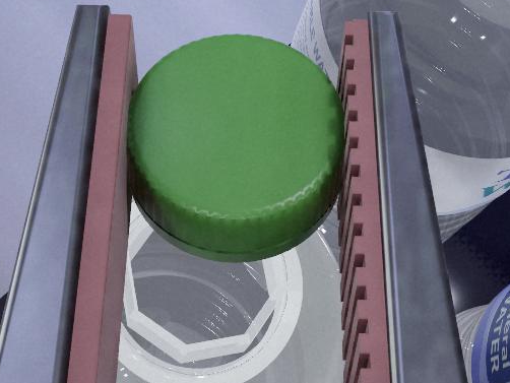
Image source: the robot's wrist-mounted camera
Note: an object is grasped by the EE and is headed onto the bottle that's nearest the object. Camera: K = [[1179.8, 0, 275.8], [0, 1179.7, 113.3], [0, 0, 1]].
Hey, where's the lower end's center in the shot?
(235, 165)
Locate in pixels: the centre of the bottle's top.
(203, 269)
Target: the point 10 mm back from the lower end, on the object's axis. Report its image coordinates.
(236, 126)
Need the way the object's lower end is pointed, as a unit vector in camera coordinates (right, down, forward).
[-0.03, 0.53, 0.85]
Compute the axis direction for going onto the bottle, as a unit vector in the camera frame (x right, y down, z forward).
[-0.14, 0.33, 0.93]
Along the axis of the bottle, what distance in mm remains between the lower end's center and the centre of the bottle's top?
Can't tell exactly from nearly end-on: probably 0 to 16 mm. A side view would help.
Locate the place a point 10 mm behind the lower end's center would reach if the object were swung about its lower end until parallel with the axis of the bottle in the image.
(243, 142)
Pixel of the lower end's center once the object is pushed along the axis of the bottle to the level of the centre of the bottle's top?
(229, 182)
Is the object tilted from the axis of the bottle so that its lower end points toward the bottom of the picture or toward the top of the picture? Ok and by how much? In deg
13° down
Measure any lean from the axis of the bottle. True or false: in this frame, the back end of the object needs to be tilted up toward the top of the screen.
False
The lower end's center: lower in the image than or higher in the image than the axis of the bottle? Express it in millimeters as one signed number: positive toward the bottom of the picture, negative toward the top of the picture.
-12.7
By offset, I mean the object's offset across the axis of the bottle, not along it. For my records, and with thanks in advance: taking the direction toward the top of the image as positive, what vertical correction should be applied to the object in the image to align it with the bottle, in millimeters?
-12.7 mm
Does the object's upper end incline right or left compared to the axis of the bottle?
left
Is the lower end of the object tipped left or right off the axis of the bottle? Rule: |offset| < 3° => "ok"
right
